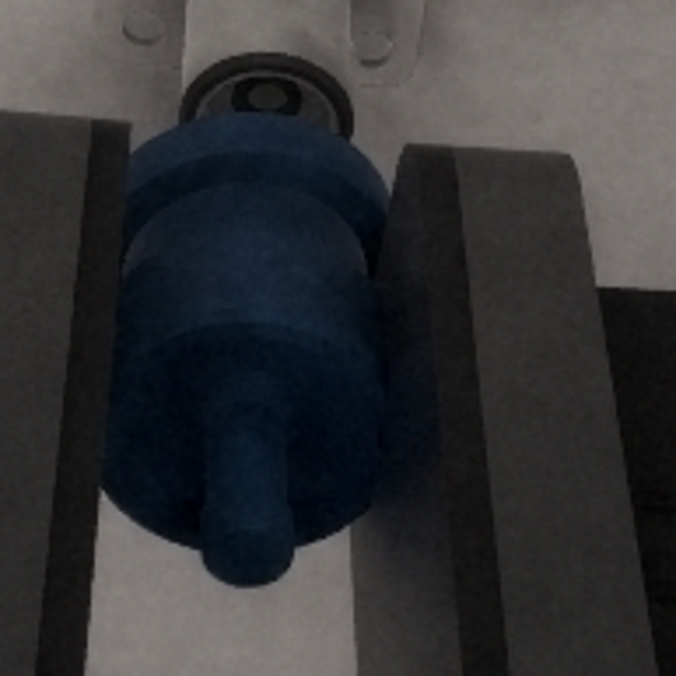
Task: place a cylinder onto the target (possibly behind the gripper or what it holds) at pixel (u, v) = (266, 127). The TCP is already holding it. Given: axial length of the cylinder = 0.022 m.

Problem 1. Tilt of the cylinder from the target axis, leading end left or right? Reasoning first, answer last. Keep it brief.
Leading end at (243, 230)
20 mm back along its center line: (248, 520)
If it were straight, that would be at (232, 556)
The difference has a component of 14.7 px right
At about 24.75 px/mm, that's 14.7 / 24.75 = 0.6 mm
Its rear end leans asin(0.6 / 20) = 2° that way, so its leading end points left
Answer: left

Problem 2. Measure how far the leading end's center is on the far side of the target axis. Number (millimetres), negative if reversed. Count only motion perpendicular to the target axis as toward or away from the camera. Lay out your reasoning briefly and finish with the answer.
Leading end at (243, 230), target at (266, 127)
Gap along the axis ≈ 4.2 mm
Pushed straight on, it lands at (245, 173)
Its miss has a component of 46.6 px to the far side
Scale that way ≈ 16.09 px/mm
Offset = 46.6 / 16.09 = 2.9 mm
Answer: 2.9

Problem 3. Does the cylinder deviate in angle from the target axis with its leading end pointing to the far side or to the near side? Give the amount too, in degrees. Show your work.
If it were straight, the cylinder would be seen about 41° from end-on
It's seen about 35° from end-on
Its rear end leans 41 - 35 = 6° to the near side, so its leading end points to the far side
Answer: far side, 6°
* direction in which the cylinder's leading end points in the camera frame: [-0.04, -0.48, 0.88]
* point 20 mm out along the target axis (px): (260, 431)
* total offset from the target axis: 3.1 mm
